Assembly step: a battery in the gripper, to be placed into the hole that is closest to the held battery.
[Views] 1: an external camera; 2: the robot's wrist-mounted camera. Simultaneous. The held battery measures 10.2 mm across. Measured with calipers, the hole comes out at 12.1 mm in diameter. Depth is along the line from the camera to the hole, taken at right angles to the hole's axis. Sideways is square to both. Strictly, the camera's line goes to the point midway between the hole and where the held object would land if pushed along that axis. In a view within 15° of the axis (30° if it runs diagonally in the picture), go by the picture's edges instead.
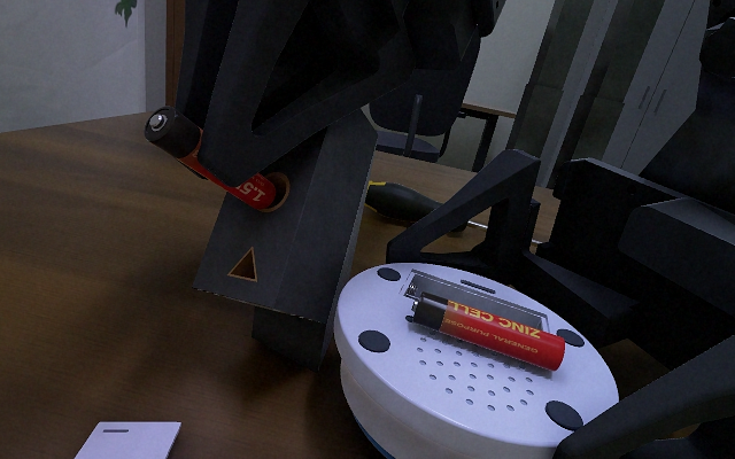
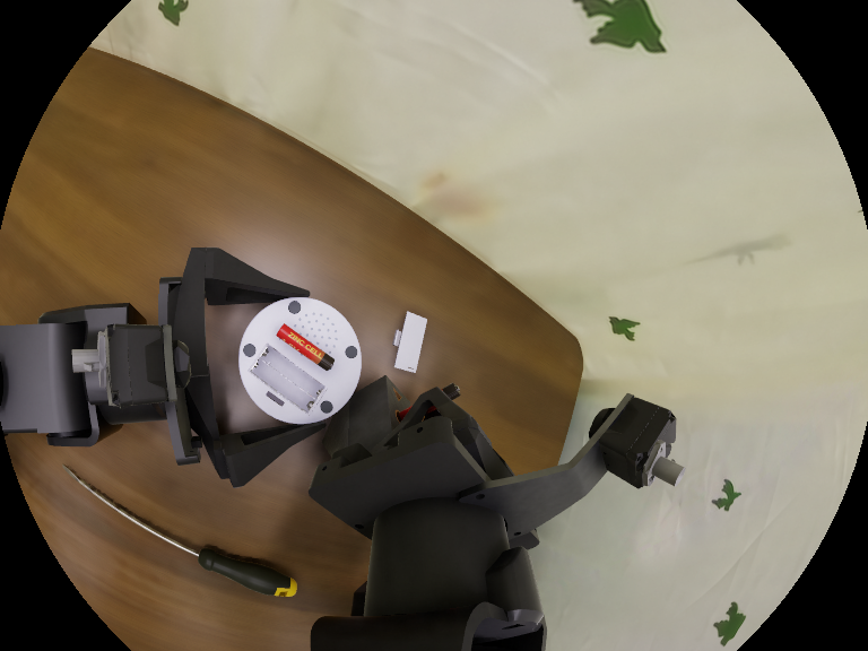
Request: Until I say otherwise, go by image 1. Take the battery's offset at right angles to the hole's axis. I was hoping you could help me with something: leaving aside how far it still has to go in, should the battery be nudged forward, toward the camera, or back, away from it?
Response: forward
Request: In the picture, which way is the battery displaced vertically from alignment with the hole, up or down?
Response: Down
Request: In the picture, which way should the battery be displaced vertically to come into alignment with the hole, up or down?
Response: Up
